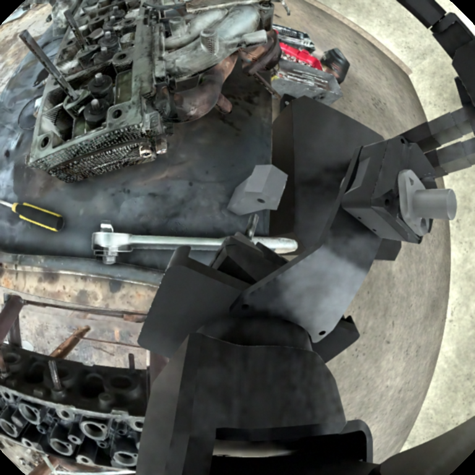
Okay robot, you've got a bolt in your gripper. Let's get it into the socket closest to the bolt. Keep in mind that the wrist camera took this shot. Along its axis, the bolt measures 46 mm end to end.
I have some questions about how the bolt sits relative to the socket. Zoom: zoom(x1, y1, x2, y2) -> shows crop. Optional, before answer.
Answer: zoom(200, 160, 300, 260)
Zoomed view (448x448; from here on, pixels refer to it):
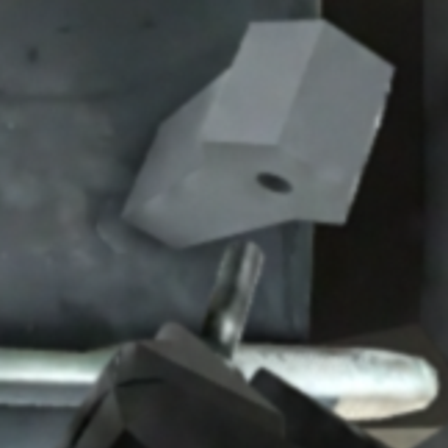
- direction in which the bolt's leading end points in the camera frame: [0.26, -0.75, 0.60]
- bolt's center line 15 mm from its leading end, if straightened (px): (219, 318)
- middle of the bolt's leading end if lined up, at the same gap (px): (244, 258)
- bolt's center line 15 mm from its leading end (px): (228, 305)
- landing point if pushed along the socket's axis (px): (274, 176)
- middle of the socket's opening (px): (274, 183)

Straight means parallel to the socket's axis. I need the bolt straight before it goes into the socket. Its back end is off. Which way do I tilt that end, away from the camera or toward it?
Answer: Away from the camera.

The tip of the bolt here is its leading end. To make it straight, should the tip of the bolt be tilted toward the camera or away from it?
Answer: The tip should be tilted 25° toward the camera.
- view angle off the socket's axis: 67°
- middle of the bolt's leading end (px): (244, 253)

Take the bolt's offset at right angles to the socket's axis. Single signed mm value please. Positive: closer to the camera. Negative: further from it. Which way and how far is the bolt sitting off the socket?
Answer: 4

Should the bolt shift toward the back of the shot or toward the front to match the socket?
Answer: Toward the back
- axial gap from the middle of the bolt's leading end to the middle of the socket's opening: 19 mm
